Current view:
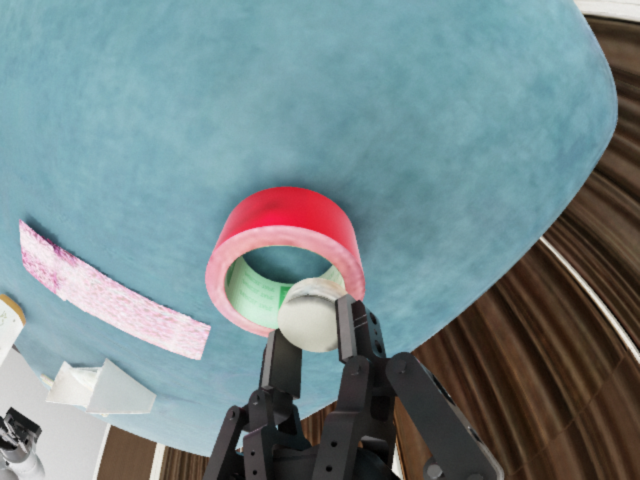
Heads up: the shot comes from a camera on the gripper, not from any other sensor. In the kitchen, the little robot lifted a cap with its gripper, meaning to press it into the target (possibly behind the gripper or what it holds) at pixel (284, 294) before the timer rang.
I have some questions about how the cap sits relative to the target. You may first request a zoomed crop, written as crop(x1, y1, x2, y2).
crop(150, 140, 460, 450)
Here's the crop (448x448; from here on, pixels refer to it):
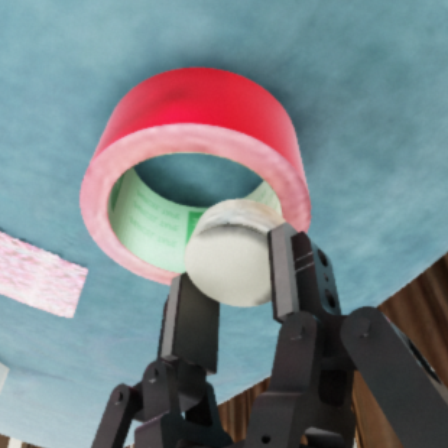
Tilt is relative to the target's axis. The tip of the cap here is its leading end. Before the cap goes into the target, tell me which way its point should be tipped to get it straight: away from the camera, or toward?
Toward
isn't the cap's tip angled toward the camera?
no
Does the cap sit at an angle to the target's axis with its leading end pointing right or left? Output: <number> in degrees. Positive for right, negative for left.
12
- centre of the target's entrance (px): (193, 223)
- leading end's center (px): (244, 241)
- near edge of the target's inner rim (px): (191, 152)
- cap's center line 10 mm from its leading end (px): (240, 256)
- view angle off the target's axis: 47 degrees
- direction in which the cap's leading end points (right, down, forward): [0.17, -0.37, 0.91]
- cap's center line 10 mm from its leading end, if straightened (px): (245, 260)
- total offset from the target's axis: 21 mm
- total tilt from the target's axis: 17 degrees
